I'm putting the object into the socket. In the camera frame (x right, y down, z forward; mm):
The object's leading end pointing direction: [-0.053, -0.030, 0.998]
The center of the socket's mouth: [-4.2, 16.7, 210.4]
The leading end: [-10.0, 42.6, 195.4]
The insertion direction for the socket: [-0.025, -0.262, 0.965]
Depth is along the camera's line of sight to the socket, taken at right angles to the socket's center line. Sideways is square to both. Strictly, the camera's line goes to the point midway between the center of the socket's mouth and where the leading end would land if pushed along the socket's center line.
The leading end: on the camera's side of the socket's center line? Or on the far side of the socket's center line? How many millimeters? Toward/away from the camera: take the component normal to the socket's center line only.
21.2 mm to the far side

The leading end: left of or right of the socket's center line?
left

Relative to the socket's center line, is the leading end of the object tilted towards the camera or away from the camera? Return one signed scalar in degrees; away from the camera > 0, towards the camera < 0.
14

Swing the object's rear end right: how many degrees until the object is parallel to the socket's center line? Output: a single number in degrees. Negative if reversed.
-1
